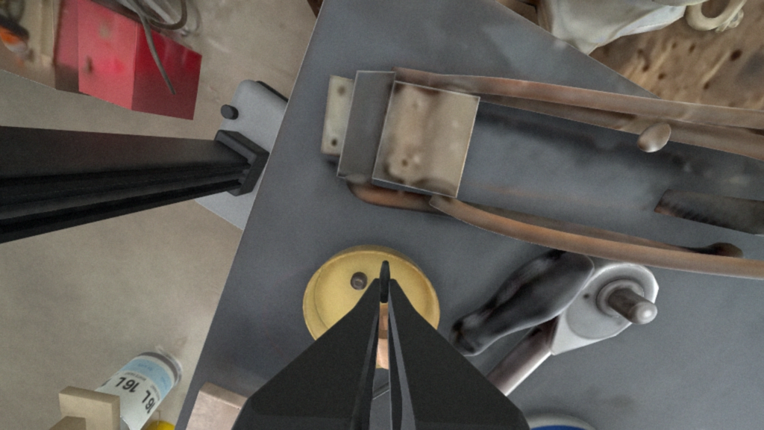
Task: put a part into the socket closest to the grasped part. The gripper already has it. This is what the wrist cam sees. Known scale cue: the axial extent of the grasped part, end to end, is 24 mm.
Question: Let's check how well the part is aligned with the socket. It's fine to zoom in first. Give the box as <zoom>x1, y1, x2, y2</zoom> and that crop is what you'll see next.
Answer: <zoom>320, 250, 440, 370</zoom>
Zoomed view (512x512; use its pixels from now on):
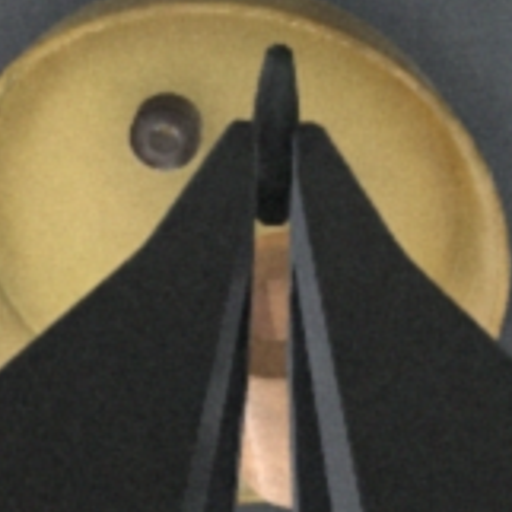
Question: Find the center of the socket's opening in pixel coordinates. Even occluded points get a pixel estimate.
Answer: (279, 308)
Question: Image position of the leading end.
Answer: (272, 212)
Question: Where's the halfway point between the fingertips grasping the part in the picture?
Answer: (274, 163)
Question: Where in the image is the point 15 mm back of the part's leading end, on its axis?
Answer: (275, 114)
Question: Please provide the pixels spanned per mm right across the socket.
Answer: 8.3
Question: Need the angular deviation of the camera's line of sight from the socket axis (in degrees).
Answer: 37°
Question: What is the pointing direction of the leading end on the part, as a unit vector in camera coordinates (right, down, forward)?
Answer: [-0.02, 0.89, 0.46]
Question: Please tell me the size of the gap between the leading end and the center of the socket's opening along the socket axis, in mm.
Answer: 13.1 mm
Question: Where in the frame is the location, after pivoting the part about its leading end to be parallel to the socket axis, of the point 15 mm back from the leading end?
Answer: (256, 116)
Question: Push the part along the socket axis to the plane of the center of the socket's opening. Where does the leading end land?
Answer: (284, 286)
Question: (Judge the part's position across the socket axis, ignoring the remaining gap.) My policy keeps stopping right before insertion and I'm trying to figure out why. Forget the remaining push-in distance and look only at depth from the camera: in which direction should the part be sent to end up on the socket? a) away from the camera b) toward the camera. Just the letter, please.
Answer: b
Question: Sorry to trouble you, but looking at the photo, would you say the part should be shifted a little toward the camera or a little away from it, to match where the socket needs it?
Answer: toward
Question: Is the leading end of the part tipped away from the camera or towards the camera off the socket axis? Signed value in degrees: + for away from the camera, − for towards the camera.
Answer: 0
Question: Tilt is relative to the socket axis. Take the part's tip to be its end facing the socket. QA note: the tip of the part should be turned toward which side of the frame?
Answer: Right
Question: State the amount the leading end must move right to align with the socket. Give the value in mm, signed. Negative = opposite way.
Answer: -1.1
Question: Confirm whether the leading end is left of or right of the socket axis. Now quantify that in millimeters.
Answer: right, 1.1 mm
